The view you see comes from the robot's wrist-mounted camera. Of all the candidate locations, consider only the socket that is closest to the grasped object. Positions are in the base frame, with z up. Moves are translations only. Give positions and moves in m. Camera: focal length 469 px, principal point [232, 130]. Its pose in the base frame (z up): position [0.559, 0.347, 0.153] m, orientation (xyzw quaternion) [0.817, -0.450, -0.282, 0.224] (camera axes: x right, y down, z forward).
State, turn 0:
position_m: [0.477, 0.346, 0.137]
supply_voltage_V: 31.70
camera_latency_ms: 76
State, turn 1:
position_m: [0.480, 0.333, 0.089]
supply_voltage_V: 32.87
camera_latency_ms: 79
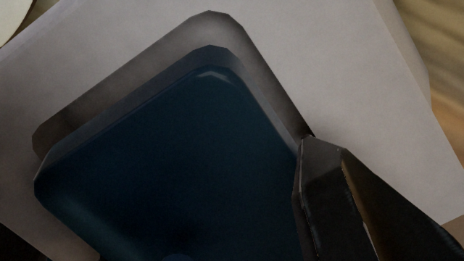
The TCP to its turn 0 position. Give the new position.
[0.477, 0.346, 0.137]
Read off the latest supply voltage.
32.87 V
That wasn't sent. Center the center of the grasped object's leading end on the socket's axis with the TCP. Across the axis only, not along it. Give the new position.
[0.482, 0.334, 0.089]
